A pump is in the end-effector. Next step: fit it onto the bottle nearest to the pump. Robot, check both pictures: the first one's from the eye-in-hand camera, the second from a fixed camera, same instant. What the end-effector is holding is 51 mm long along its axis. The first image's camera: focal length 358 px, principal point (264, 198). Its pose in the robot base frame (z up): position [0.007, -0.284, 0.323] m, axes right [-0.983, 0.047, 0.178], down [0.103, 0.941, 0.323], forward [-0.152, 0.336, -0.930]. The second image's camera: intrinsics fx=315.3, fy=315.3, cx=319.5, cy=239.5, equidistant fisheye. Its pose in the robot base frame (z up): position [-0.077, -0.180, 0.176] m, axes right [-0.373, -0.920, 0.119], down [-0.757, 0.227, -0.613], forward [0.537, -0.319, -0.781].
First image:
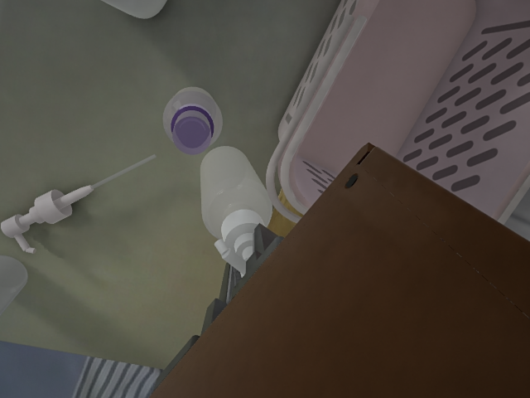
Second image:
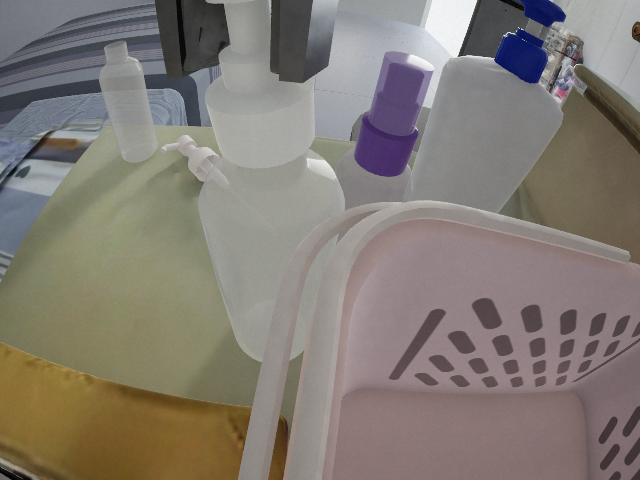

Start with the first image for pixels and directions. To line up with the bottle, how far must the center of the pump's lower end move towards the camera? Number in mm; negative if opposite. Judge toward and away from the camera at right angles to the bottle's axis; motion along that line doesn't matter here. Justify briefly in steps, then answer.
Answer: The first image: leading end at (242, 227), bottle at (239, 218)
The second image: leading end at (266, 136), bottle at (272, 163)
Let g be the gap along the axis, d the offset away from the first image's camera, and s the offset to the right in the first image
s ≈ -0.1 mm
In the first image it looks 5.5 mm out along the axis: 0.39 g + 0.92 d = 5.5
In the second image it looks 7.1 mm out along the axis: 0.78 g - 0.29 d - 0.55 s = 7.1
Solving: g = 9.7 mm, d = 1.9 mm
Answer: 1.9

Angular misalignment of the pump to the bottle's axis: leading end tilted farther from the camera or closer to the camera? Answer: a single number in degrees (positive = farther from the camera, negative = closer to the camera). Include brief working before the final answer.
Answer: Leading end at (242, 227)
20 mm back along its center line: (247, 246)
If it were straight, that would be at (246, 242)
The difference has a component of 4.2 px farther from the camera
At about 1.67 px/mm, that's 4.2 / 1.67 = 2.5 mm
Its tail end leans asin(2.5 / 20) = 7° that way, so its leading end points closer to the camera
Answer: -7
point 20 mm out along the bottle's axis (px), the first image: (244, 232)
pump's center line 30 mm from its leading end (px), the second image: (253, 24)
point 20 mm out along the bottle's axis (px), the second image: (274, 99)
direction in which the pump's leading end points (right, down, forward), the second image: [-0.01, 0.56, 0.83]
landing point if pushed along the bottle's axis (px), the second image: (266, 165)
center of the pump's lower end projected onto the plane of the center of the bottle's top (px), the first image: (240, 221)

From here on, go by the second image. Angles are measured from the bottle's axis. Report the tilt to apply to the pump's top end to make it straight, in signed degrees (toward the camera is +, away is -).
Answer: -3°

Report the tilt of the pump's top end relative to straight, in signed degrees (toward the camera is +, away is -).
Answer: +3°
